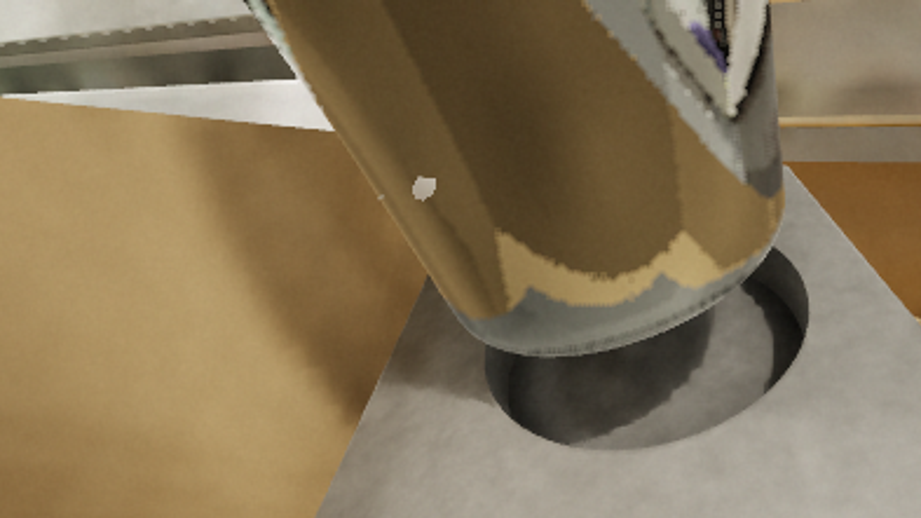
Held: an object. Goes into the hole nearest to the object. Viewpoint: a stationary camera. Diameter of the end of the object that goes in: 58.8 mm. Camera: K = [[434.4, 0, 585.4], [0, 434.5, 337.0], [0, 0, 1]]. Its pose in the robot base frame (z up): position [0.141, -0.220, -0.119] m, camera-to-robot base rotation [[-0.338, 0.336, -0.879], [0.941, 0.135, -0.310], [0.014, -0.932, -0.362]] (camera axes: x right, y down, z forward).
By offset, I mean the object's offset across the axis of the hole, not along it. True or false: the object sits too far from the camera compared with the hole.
True

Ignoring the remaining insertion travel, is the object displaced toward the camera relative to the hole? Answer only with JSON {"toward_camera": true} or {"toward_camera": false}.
{"toward_camera": false}

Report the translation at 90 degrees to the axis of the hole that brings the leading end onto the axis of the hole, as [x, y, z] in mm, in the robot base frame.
[3.1, 2.0, -1.2]

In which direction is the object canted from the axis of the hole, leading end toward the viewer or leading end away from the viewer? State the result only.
toward

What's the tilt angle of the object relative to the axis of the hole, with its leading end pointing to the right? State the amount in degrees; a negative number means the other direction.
3

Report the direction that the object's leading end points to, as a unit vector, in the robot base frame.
[-0.31, 0.27, -0.91]
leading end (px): [618, 273]
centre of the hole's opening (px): [631, 309]
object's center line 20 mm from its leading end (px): [580, 167]
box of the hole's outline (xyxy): [484, 221, 809, 449]
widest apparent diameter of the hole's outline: 331 px
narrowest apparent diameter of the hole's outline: 217 px
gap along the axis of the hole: 6.3 mm
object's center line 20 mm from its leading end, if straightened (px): [587, 171]
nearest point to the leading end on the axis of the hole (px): [623, 284]
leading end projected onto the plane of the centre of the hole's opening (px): [625, 298]
